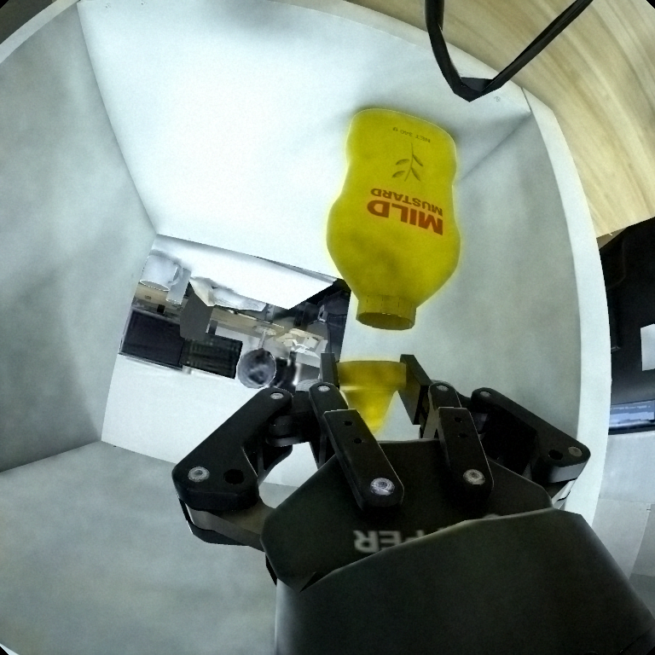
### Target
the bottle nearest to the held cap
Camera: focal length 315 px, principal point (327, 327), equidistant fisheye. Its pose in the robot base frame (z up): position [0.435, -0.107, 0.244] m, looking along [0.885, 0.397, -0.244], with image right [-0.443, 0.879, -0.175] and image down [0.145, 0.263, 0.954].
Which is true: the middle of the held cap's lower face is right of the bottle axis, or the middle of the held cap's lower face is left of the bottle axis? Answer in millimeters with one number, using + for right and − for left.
-5.0
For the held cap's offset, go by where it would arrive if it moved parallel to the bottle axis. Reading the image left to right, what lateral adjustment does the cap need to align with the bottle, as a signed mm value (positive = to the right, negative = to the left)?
+5.0 mm
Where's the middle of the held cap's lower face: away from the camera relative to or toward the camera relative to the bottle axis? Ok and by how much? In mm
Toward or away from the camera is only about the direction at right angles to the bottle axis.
Toward, 2.0 mm
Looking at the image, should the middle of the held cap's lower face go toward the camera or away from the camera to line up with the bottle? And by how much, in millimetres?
Away, 2.0 mm
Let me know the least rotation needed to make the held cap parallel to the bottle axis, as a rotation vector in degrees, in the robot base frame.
[8, 4, 0]
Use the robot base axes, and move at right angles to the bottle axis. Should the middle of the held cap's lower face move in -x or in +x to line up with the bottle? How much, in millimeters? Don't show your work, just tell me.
-x, 1.1 mm
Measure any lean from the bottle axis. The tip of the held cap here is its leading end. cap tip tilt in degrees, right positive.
-9
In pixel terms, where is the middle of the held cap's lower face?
(369, 365)
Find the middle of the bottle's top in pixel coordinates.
(384, 321)
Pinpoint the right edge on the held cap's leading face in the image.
(405, 365)
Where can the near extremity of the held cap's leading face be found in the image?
(369, 360)
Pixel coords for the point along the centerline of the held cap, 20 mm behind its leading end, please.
(368, 404)
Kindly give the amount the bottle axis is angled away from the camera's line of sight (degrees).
73°
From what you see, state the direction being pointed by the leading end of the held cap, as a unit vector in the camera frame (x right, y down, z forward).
[0.02, -0.97, 0.26]
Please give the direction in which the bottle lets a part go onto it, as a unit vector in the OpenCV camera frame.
[0.17, -0.95, 0.24]
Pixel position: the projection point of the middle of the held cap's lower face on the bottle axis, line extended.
(378, 367)
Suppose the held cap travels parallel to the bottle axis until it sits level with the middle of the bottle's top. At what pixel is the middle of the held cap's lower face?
(375, 319)
